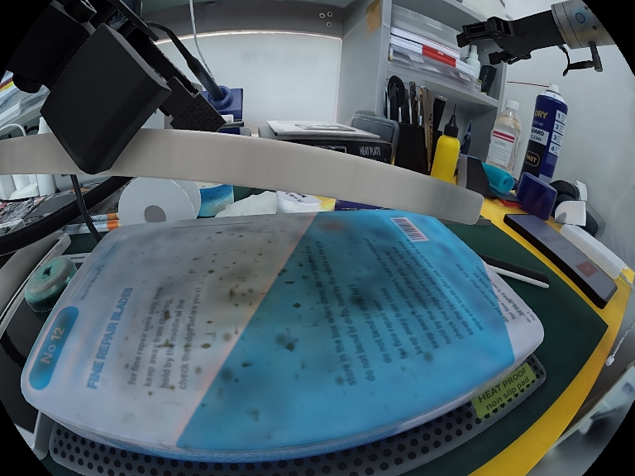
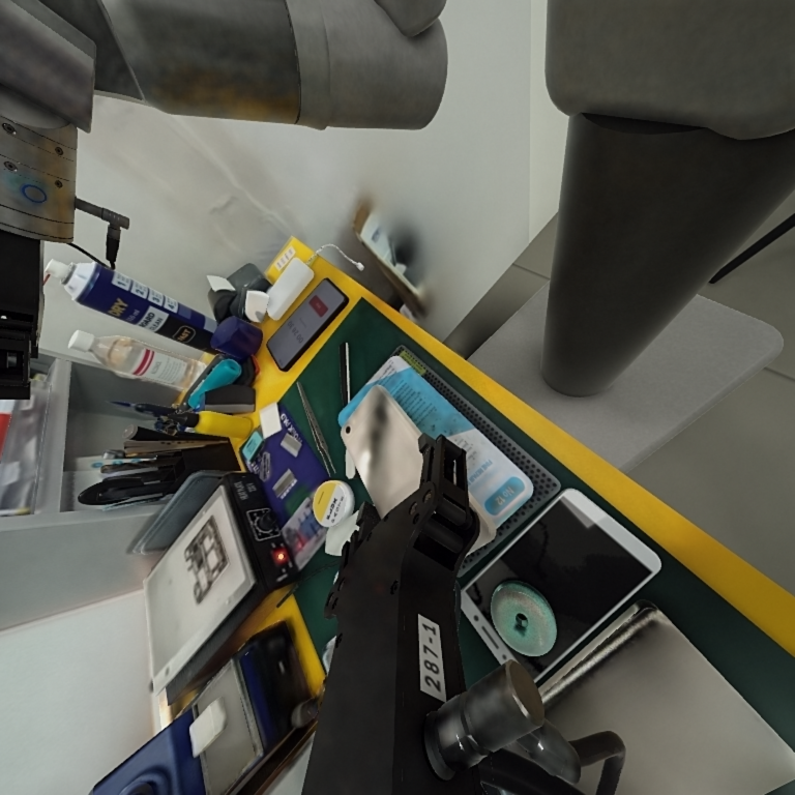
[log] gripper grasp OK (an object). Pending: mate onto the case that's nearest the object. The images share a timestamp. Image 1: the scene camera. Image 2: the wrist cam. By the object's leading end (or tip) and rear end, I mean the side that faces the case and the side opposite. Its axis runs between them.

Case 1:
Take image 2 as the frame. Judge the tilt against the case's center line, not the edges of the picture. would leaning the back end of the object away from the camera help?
no
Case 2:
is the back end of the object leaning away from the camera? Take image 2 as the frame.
yes
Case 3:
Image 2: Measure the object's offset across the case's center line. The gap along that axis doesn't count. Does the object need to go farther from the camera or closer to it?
Farther from the camera, by 6.8 mm.
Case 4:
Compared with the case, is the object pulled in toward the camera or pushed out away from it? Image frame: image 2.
Pulled in
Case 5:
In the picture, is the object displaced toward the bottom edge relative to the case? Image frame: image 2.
Yes
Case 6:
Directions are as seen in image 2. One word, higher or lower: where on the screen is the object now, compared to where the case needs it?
lower
